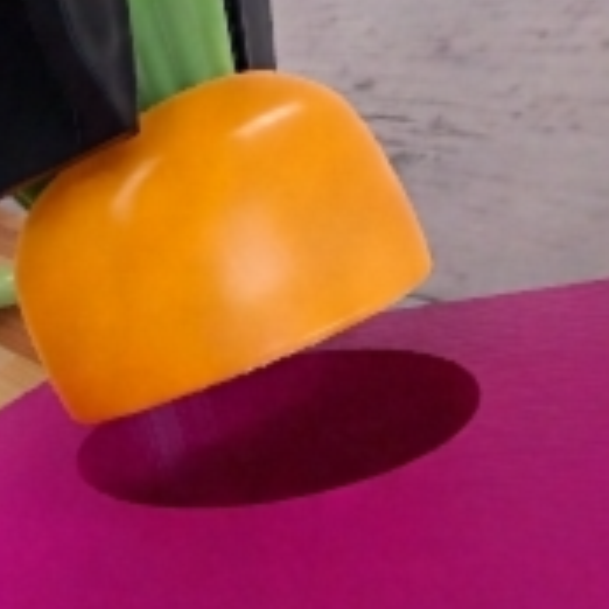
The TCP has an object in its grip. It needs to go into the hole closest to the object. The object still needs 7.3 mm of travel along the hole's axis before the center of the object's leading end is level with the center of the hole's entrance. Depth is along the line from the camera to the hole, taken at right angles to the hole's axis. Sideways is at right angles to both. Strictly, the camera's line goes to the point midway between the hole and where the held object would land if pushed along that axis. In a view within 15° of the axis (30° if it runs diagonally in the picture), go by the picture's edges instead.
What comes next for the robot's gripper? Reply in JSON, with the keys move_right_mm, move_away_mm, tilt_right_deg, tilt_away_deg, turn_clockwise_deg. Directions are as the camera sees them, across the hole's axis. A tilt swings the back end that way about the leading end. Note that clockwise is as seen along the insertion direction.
{"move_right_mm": -0.3, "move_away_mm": -0.8, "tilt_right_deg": 9, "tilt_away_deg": -11, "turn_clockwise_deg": 0}

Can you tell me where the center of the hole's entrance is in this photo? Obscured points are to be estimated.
(242,416)

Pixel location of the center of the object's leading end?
(228,357)

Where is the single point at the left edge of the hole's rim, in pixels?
(77,451)

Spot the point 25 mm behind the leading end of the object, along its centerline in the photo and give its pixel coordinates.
(131,163)

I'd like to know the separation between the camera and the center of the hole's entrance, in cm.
7.2 cm

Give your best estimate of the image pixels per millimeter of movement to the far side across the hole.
3.3

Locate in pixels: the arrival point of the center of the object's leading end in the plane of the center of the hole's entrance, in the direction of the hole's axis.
(244,413)

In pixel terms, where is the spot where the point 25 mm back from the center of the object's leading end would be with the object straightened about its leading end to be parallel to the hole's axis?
(166,136)

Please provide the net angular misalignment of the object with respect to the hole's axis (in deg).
14°
